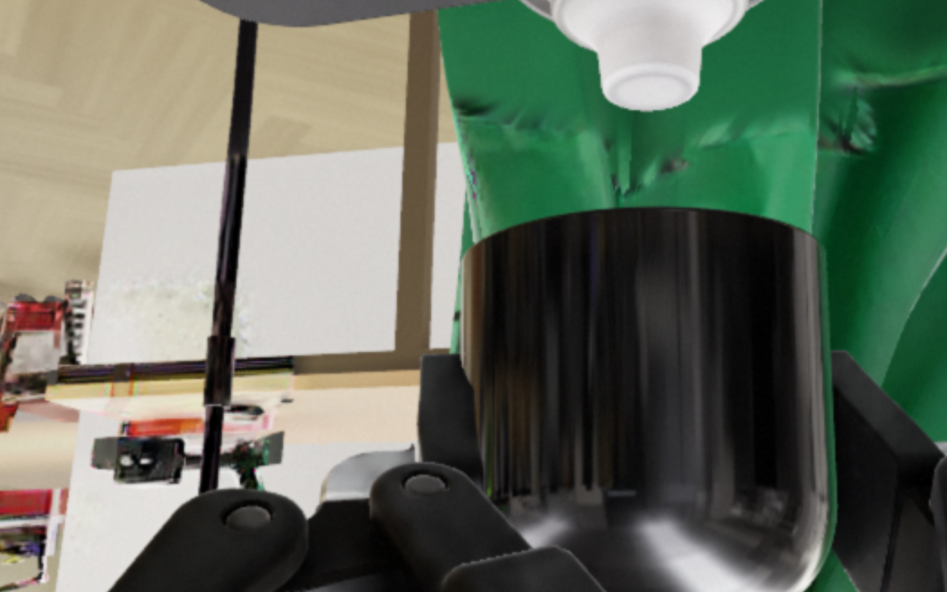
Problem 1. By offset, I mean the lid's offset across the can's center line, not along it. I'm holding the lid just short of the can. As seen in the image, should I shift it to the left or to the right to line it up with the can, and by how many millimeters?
To the right, 2.1 mm

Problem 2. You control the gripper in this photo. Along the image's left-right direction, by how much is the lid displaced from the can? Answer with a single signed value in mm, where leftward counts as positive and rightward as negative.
+2.1 mm

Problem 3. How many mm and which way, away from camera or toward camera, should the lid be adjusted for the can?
6.5 mm away from the camera.

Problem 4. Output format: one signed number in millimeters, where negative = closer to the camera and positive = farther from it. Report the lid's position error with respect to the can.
-6.5

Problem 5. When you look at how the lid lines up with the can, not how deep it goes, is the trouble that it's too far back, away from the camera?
No
